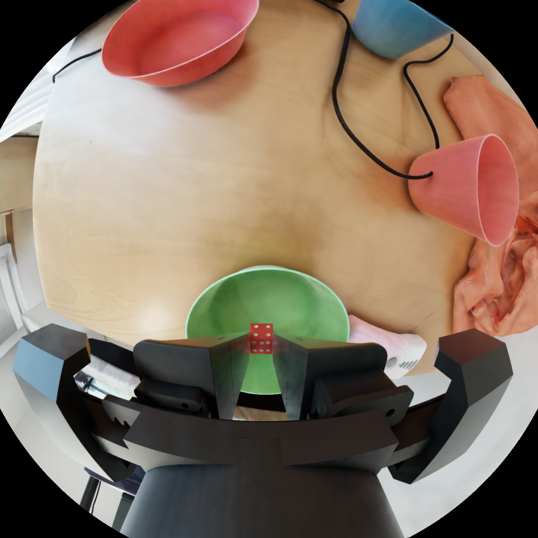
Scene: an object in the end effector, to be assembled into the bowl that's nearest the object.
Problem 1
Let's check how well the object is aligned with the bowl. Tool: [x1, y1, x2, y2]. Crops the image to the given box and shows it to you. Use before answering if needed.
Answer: [100, 170, 420, 490]
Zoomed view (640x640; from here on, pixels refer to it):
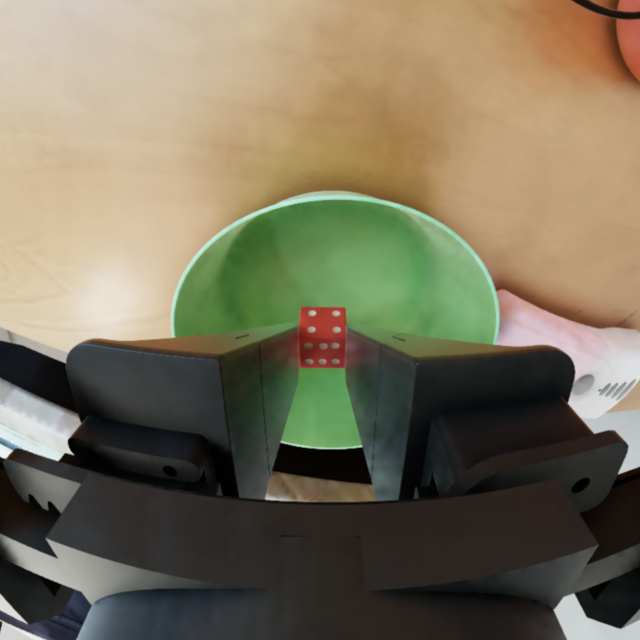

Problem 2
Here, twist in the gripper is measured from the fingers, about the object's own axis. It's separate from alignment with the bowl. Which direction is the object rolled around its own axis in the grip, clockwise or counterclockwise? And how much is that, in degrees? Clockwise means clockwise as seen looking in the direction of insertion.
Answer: 0 degrees

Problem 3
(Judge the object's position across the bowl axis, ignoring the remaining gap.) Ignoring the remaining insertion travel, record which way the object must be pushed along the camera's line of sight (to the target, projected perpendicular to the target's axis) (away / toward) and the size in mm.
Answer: Away, 16 mm

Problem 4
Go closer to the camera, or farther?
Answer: Farther.

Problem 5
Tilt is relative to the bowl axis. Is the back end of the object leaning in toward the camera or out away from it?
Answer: away

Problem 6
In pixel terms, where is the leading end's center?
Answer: [322, 321]

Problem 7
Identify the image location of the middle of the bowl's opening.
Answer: [336, 353]

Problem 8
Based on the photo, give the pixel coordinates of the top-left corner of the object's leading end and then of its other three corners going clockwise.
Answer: [299, 305], [345, 305], [344, 337], [301, 336]

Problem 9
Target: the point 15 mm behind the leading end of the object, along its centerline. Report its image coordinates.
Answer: [322, 355]

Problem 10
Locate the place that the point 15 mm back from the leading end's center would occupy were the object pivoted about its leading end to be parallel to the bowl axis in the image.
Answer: [322, 351]

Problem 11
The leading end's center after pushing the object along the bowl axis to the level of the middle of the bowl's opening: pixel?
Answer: [322, 318]
